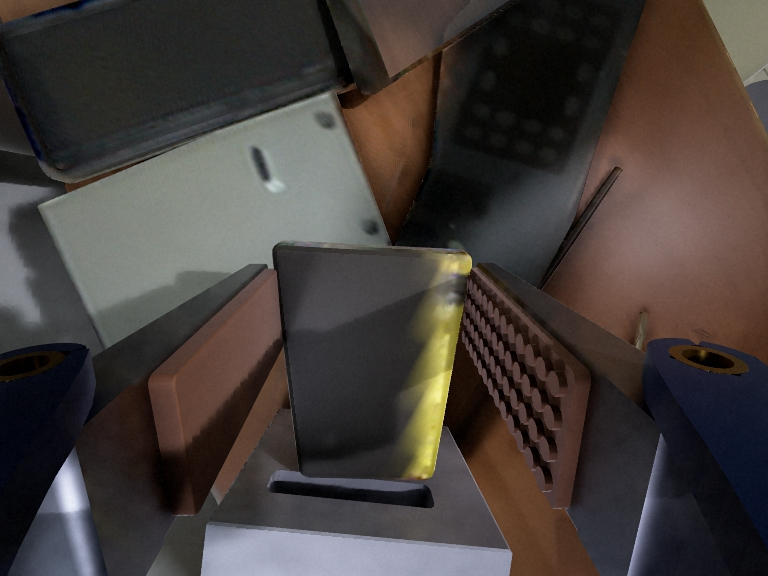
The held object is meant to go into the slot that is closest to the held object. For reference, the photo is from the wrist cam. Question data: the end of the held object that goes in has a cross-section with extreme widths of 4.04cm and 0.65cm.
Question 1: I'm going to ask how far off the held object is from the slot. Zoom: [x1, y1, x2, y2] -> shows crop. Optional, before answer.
[200, 180, 570, 550]
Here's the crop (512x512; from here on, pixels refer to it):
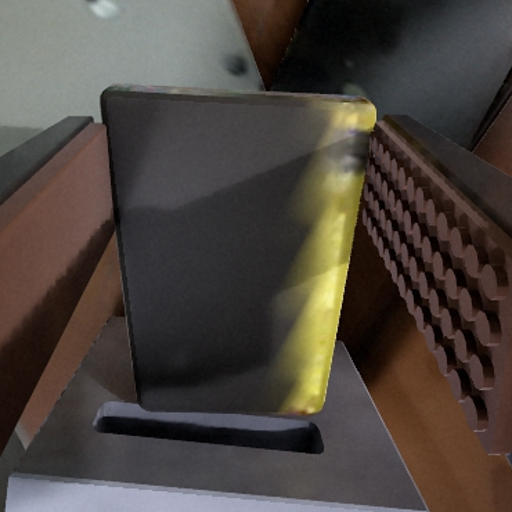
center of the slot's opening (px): (210, 426)
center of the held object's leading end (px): (230, 406)
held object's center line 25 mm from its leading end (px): (234, 300)
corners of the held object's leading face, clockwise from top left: (144, 393), (317, 396), (321, 419), (138, 416)
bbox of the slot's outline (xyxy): [88, 400, 326, 455]
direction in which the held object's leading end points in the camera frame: [-0.04, 0.96, 0.29]
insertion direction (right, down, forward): [-0.13, 0.99, 0.04]
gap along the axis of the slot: 3.2 mm
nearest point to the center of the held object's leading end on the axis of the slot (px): (212, 411)
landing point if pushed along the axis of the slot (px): (228, 421)
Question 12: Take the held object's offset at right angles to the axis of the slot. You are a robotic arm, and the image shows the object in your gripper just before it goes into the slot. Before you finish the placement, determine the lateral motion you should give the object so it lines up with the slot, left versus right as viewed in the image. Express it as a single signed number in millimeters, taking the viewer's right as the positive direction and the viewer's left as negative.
-3.7 mm
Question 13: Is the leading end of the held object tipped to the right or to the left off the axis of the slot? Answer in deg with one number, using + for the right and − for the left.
+5
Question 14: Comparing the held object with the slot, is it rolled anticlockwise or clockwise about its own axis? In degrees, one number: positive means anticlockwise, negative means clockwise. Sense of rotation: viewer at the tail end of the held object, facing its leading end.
0
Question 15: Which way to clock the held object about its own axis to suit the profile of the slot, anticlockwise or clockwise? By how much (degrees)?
0°
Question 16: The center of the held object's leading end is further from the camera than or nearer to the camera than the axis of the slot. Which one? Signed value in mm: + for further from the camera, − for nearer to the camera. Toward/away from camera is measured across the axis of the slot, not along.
+2.7
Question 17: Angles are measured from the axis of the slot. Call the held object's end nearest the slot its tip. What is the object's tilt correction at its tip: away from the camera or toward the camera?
The tip needs 15° toward the camera.
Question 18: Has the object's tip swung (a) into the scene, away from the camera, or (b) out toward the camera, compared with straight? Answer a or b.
a
